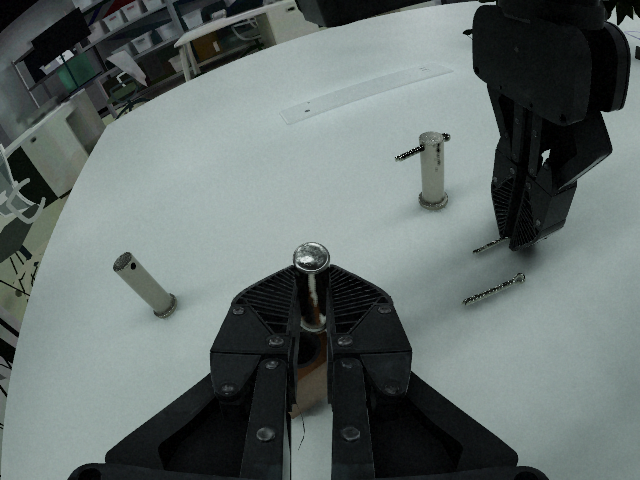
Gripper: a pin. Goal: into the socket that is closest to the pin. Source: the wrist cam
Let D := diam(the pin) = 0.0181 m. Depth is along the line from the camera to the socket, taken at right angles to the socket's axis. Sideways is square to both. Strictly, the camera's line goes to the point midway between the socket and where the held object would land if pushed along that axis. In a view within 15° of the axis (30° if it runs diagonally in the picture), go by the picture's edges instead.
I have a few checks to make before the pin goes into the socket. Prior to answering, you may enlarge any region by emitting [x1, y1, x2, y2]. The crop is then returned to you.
[200, 220, 380, 400]
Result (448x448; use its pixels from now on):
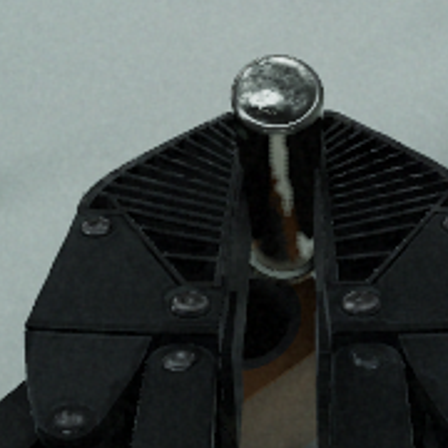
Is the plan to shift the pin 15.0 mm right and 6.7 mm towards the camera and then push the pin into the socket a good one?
No. That move goes the wrong way. Tilt the pin's tail end 8° left and 15° away from the camera, pivoting on its lower end. Move the pin 15.0 mm left and 6.7 mm towards the camera. Then guide it straight in.
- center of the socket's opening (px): (246,318)
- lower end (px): (284,246)
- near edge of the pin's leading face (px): (304,281)
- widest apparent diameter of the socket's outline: 90 px
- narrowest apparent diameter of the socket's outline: 78 px
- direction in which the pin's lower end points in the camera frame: [0.00, 0.57, 0.83]
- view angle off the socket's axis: 30°
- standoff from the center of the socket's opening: 6.5 mm
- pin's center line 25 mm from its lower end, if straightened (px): (250,183)
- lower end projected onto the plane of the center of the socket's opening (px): (291,260)
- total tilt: 16°
